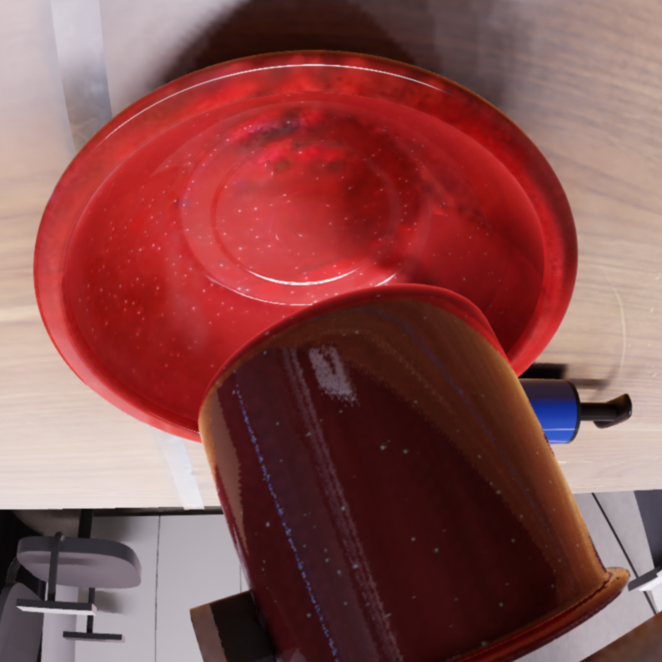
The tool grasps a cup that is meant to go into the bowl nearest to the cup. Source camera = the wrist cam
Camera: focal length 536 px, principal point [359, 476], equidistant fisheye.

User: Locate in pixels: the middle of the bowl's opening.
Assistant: [308, 324]
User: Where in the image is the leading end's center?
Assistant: [339, 367]
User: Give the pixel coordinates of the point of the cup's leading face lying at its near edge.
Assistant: [347, 286]
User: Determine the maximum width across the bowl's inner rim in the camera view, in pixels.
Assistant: 493
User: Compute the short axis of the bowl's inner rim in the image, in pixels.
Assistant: 350
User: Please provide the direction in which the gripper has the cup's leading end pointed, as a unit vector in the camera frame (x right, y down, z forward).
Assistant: [-0.35, -0.91, 0.23]
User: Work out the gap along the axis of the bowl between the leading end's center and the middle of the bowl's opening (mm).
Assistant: 18.1
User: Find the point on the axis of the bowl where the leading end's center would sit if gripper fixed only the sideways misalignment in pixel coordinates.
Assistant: [310, 373]
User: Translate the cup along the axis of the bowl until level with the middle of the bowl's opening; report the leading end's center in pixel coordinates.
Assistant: [335, 318]
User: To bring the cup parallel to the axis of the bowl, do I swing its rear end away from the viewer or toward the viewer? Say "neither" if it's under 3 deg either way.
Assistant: Toward
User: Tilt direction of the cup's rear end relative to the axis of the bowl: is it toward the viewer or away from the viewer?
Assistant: Away
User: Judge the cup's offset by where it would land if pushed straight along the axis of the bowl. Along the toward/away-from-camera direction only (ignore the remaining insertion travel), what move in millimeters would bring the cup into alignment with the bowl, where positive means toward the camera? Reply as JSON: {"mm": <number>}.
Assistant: {"mm": -1.9}
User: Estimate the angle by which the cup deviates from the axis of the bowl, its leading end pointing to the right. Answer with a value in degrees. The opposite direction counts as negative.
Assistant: -16
